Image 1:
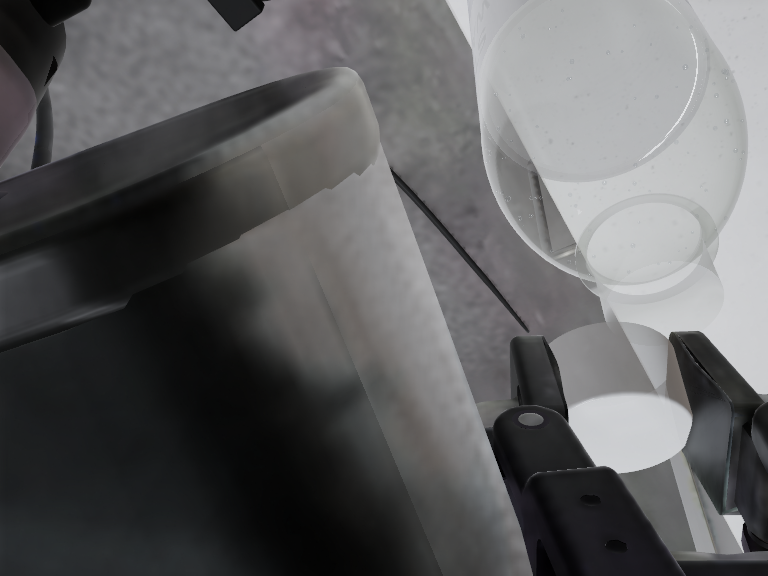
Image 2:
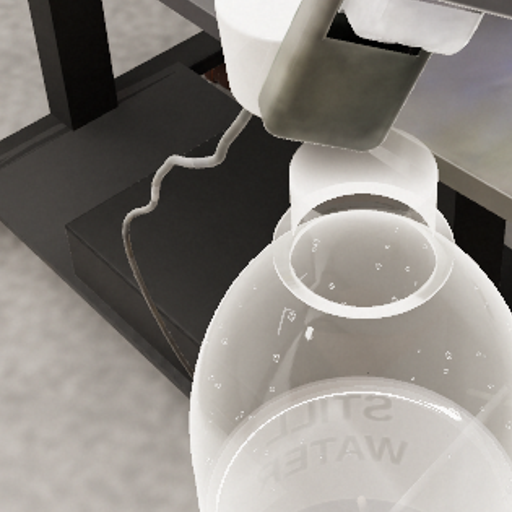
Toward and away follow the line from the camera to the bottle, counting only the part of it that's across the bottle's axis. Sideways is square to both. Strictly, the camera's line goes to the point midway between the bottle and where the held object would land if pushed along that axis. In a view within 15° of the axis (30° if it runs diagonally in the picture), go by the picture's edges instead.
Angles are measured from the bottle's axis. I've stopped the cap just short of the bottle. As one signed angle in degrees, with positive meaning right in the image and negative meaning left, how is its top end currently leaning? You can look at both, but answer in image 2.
-4°
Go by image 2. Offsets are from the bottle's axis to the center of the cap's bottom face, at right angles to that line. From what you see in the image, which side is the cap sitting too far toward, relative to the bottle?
The left
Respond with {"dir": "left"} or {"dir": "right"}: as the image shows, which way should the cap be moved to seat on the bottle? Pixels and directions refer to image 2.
{"dir": "right"}
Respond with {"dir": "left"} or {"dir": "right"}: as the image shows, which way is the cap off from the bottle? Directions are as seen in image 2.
{"dir": "left"}
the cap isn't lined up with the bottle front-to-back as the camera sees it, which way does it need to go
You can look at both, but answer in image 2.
forward, toward the camera
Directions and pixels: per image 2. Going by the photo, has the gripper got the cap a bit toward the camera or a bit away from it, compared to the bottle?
A bit away from the camera, 13 mm.
